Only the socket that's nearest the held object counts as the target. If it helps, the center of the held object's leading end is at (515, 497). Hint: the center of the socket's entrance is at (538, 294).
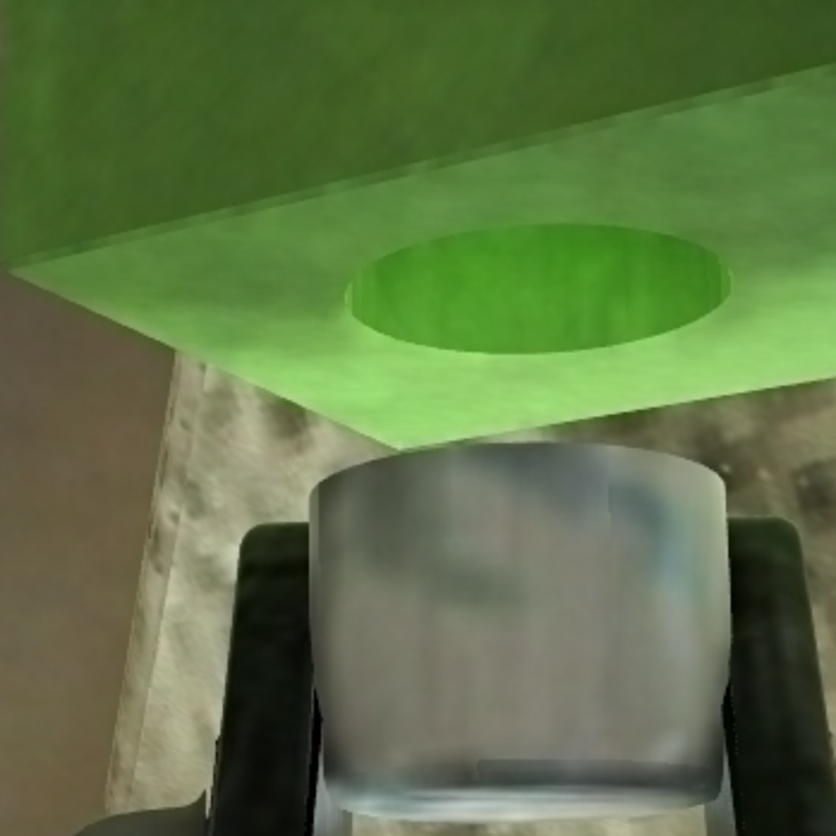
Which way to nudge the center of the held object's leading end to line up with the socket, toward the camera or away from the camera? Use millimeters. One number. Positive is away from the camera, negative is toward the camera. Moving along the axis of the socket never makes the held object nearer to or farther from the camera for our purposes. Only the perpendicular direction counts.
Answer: 16.5
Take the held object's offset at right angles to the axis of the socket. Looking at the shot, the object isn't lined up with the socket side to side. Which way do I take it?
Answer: Right
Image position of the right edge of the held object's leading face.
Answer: (724, 491)
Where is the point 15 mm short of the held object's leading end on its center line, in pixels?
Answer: (521, 698)
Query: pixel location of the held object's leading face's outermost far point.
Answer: (518, 543)
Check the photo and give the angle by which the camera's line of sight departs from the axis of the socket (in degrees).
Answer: 71°
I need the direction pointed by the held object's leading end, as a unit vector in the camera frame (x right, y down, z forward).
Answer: [-0.01, -0.97, 0.24]
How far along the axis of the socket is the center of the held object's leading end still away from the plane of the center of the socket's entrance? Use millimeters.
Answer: 21.6 mm
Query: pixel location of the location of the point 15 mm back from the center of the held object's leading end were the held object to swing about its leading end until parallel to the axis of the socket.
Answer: (522, 698)
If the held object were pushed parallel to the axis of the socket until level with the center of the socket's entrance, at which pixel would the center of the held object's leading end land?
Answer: (505, 224)
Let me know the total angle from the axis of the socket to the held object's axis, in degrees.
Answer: 1°
